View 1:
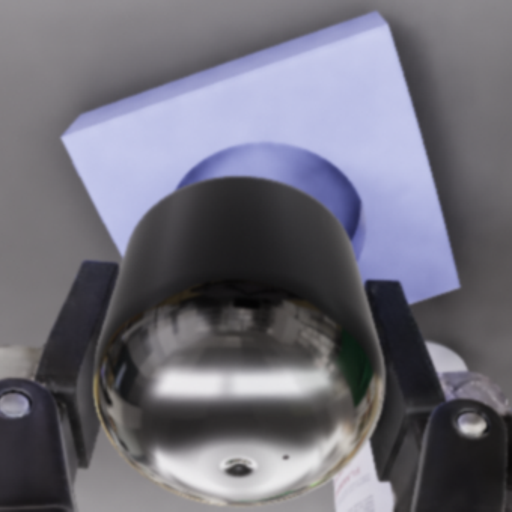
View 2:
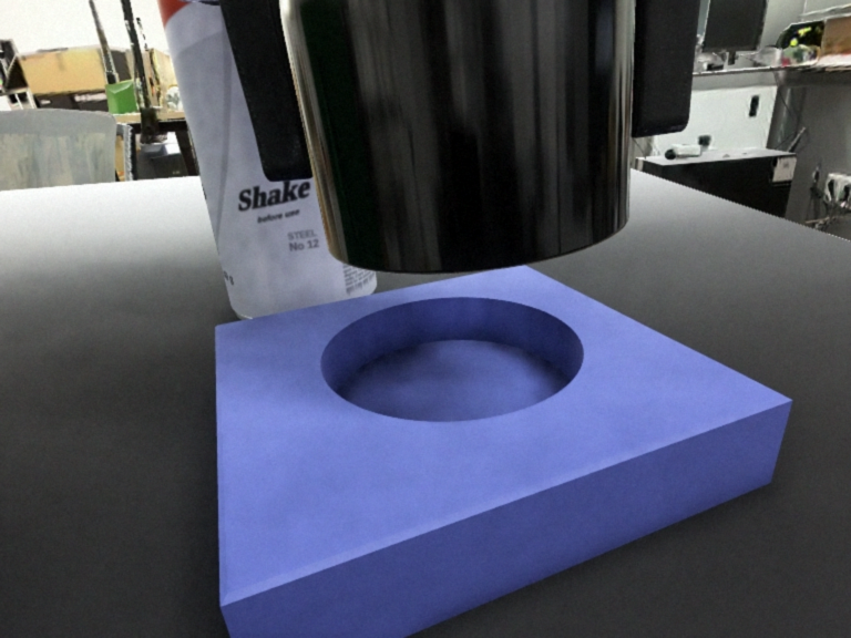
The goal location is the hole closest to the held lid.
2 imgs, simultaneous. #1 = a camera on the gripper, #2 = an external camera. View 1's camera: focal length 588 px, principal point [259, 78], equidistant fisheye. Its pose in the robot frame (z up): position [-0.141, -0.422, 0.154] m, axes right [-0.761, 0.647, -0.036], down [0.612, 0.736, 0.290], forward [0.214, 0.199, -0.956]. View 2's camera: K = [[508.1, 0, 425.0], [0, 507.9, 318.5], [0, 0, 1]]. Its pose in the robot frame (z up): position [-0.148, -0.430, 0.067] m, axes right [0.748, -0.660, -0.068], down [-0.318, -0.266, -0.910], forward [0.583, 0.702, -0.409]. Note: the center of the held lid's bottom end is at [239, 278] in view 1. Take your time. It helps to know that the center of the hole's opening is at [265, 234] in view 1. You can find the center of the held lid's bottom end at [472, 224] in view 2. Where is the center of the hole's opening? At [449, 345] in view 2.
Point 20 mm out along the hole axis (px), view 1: [263, 277]
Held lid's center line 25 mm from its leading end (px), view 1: [238, 353]
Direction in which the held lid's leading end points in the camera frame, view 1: [-0.02, -0.29, 0.96]
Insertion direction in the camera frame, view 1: [0.04, -0.29, 0.96]
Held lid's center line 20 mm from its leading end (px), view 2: [462, 106]
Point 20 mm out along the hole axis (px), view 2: [444, 254]
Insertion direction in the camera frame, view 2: [0.07, 0.91, 0.41]
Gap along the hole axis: 26.8 mm
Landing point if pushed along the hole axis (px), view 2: [476, 353]
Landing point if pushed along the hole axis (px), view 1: [246, 219]

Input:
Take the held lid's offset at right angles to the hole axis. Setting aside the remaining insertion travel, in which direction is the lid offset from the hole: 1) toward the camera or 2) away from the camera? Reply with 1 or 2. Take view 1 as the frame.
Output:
1

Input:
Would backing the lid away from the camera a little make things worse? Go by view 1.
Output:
No

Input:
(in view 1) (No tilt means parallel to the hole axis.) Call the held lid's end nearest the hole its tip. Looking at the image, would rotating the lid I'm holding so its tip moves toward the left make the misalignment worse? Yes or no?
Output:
Yes

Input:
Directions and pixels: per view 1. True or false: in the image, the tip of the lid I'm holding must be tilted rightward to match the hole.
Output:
True

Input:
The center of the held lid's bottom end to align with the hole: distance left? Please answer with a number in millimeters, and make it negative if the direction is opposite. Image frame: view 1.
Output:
-5.5

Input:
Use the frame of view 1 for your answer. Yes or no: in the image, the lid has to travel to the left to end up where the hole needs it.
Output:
No

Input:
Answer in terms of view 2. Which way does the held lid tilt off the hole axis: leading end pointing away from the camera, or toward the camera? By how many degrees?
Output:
0°
